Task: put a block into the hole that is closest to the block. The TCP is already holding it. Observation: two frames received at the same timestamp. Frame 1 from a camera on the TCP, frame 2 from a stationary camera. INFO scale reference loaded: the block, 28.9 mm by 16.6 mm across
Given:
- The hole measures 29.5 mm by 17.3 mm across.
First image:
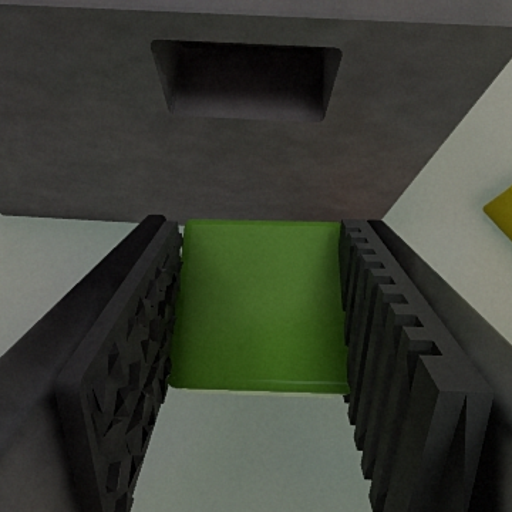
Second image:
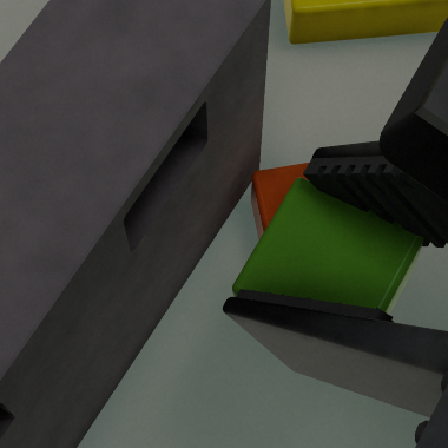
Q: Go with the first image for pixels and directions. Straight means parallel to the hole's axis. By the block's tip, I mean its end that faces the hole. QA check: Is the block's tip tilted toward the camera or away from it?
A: The tip is tilted 4° away from the camera.
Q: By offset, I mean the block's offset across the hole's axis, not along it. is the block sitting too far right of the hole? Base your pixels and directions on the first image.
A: yes
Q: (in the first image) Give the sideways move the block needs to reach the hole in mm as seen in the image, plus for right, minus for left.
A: -5 mm
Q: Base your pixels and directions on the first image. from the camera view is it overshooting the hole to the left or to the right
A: to the right
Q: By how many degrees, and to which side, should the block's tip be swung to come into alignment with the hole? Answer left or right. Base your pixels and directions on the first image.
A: 2 degrees, right
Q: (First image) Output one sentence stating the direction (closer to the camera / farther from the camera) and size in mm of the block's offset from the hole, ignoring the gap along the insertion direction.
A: The block is 19 mm farther from the camera.
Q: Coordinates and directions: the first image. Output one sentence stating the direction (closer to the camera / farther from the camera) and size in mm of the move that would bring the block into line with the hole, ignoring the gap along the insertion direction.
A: Move it 19 mm closer to the camera.
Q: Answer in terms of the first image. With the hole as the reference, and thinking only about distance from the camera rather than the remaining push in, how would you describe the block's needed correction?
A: Closer to the camera
